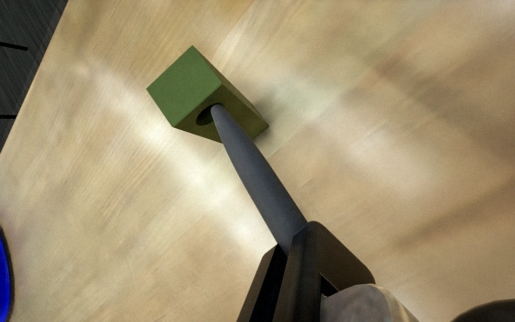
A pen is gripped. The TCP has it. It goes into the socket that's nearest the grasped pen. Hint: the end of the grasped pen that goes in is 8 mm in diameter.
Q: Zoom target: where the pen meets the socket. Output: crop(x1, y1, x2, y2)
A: crop(180, 50, 330, 200)
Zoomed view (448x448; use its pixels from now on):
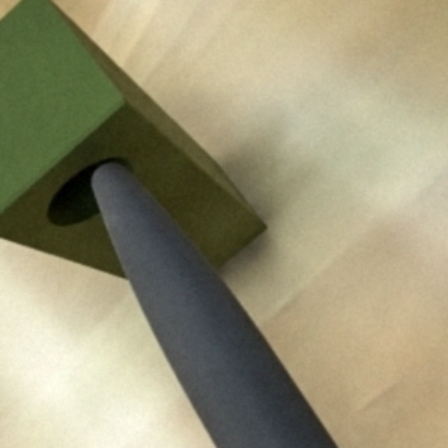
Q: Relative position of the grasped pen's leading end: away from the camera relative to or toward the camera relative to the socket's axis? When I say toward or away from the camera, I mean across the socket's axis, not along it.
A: Toward
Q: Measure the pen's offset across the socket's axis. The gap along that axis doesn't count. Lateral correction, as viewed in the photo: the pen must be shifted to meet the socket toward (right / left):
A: Left
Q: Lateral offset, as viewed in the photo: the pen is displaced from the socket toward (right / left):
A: Right
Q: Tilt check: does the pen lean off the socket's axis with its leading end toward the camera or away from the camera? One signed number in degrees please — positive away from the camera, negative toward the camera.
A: 16
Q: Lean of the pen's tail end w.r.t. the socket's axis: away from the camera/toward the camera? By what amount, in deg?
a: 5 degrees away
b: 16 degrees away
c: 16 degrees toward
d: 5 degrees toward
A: c
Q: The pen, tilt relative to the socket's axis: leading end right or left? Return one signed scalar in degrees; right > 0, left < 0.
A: 3
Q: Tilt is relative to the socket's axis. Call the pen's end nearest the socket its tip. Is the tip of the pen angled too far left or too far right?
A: Too far right
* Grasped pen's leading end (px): (106, 173)
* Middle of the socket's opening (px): (91, 192)
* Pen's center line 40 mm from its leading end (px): (276, 440)
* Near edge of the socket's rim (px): (76, 173)
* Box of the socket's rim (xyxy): [47, 157, 133, 226]
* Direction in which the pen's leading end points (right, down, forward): [-0.49, -0.74, 0.46]
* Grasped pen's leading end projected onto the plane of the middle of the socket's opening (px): (93, 157)
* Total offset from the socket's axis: 8 mm
